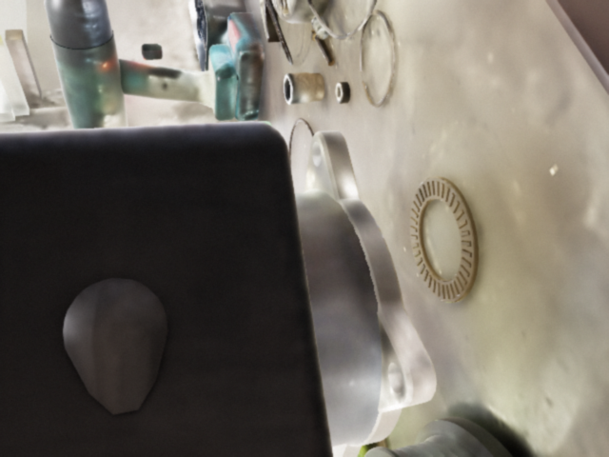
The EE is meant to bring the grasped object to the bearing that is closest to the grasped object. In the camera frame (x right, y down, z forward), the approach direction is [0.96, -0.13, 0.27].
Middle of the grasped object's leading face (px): [345, 305]
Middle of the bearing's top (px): [436, 240]
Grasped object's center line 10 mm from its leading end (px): [325, 308]
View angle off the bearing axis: 62°
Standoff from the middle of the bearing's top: 58 mm
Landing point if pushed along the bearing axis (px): [452, 287]
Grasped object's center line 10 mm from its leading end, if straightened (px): [325, 309]
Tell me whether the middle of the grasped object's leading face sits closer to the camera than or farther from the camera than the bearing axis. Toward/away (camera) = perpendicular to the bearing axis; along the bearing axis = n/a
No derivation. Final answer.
Closer
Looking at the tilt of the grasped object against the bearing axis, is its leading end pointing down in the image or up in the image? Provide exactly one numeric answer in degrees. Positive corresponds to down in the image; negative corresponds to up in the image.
1
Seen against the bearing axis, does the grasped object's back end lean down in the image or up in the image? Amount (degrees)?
Up, 1°
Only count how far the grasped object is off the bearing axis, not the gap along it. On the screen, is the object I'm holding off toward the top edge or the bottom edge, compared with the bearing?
bottom
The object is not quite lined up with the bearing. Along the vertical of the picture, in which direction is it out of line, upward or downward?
Downward
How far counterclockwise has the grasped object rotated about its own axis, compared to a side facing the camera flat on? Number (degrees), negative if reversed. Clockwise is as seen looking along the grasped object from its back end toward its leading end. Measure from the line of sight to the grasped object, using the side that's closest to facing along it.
24
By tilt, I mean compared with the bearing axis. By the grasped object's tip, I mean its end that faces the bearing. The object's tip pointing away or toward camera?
away
